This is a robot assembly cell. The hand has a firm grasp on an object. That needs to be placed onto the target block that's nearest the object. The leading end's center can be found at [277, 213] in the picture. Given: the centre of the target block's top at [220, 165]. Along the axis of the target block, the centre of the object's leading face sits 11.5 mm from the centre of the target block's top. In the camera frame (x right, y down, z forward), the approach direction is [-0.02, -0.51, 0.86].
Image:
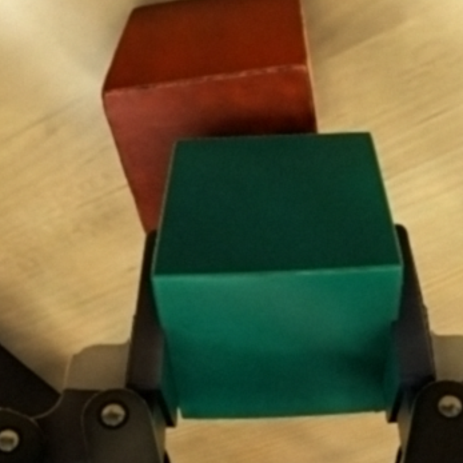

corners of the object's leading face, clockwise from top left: [173, 137], [374, 128], [367, 275], [195, 283]
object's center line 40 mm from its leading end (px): [281, 339]
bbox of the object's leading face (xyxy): [173, 128, 374, 283]
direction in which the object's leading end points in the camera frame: [-0.03, -0.49, 0.87]

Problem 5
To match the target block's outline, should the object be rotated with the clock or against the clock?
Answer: against

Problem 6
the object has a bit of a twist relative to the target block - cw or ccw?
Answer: cw

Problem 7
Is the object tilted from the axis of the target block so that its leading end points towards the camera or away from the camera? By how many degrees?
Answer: away, 2°

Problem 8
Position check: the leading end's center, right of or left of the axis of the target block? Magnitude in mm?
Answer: right, 14.3 mm

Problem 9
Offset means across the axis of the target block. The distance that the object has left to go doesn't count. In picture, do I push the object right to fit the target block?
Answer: No

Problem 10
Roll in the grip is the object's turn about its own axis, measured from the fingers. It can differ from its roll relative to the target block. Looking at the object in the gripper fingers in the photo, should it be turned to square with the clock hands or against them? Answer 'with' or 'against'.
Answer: with

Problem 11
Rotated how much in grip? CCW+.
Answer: +2°

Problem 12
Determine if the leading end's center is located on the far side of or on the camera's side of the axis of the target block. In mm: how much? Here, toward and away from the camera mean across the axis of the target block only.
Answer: far side, 5.2 mm
